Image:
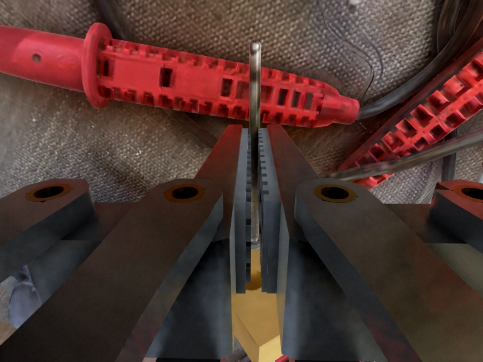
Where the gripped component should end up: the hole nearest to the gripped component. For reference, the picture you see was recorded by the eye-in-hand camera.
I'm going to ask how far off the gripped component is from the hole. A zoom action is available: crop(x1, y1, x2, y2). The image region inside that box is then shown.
crop(140, 140, 360, 360)
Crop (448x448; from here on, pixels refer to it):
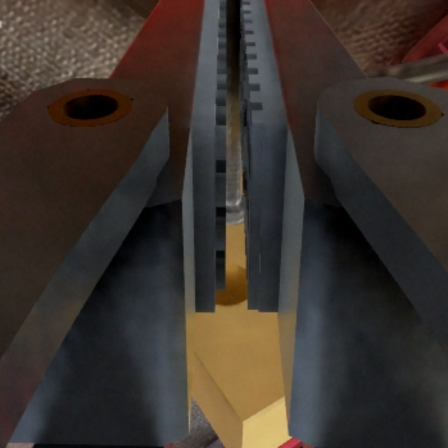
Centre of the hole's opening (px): (226, 283)
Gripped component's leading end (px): (231, 218)
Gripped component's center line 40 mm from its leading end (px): (233, 19)
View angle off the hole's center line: 42 degrees
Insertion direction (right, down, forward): [-0.01, 0.87, 0.49]
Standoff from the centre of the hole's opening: 27.1 mm
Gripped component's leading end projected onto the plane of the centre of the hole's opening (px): (227, 314)
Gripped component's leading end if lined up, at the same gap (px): (229, 190)
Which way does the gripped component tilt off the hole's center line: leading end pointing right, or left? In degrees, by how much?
Right, 1 degree
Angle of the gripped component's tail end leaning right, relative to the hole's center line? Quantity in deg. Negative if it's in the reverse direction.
-1
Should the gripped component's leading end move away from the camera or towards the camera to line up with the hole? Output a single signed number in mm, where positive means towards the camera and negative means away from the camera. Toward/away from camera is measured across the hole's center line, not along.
-8.4
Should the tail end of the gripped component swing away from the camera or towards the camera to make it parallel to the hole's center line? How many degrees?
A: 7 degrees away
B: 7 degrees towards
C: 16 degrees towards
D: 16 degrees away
B
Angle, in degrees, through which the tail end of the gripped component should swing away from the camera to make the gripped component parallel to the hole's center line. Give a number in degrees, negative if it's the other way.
-7
